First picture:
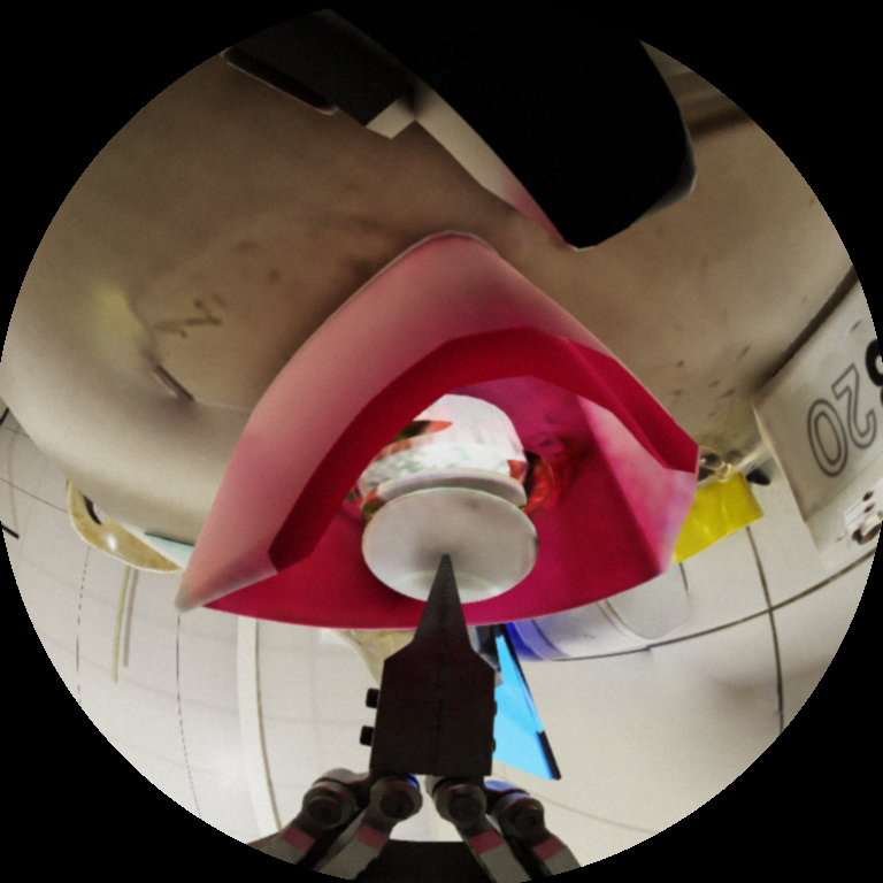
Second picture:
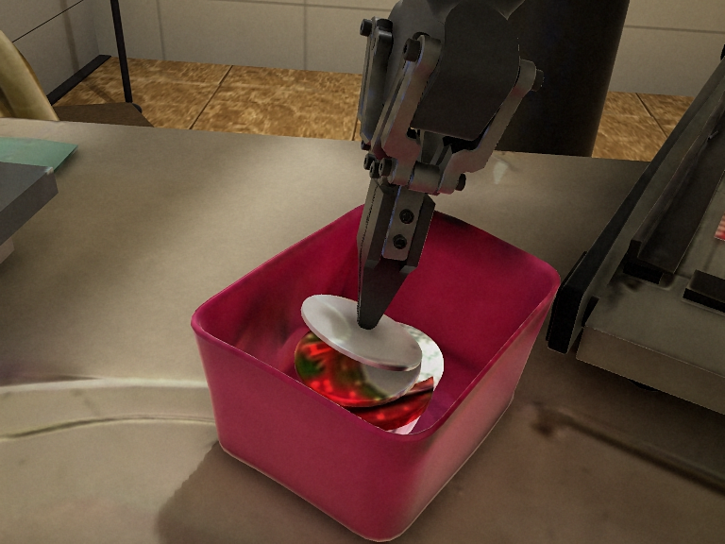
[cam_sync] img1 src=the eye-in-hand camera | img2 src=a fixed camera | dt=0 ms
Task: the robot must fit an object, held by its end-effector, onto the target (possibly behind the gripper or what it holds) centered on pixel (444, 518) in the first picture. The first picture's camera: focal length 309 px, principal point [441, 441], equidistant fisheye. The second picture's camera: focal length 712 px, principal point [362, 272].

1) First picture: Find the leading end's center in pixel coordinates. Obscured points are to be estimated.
[450, 554]

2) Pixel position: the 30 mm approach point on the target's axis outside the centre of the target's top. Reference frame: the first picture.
[454, 612]

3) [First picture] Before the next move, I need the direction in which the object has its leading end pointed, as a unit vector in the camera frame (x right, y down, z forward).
[0.04, -0.50, 0.87]

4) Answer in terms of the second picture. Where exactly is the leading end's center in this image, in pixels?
[361, 333]

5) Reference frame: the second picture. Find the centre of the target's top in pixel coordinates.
[358, 355]

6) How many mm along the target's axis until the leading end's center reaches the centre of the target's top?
12.2 mm

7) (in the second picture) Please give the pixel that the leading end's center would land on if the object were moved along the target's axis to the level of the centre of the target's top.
[359, 356]

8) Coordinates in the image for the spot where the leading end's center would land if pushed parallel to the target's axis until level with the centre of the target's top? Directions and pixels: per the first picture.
[446, 517]

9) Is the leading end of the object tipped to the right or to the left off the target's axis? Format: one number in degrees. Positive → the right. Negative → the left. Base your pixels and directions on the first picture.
6

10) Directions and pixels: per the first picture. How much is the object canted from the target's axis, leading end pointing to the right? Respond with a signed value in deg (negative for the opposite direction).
6

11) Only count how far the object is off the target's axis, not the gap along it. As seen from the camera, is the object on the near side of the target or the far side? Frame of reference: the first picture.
near

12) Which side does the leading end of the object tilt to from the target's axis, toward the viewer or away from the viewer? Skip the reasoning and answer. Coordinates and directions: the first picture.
Away
